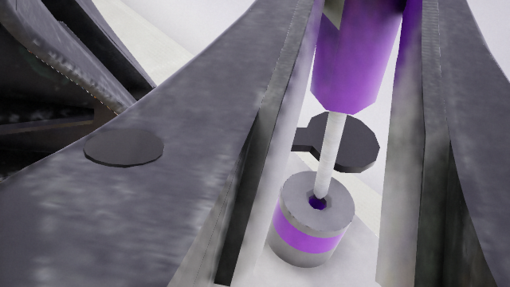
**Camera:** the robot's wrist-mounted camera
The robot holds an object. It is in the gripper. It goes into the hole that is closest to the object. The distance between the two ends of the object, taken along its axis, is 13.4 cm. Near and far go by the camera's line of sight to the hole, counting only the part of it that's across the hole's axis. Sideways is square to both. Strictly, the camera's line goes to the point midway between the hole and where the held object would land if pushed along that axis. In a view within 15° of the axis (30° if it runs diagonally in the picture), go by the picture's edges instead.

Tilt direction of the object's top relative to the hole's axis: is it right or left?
Left
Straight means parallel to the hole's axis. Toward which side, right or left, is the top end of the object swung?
left
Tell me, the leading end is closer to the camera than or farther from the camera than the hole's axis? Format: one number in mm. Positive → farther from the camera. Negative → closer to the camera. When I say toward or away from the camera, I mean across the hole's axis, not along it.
-0.2
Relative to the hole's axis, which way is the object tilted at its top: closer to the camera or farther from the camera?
Closer
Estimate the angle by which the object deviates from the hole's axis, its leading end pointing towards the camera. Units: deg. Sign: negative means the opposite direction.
-20
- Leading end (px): (319, 195)
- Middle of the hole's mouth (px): (318, 199)
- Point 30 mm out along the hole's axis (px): (346, 144)
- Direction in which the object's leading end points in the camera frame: [0.00, 0.48, 0.88]
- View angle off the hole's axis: 43°
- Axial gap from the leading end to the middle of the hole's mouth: 2.3 mm
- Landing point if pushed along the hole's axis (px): (317, 199)
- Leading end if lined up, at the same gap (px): (320, 195)
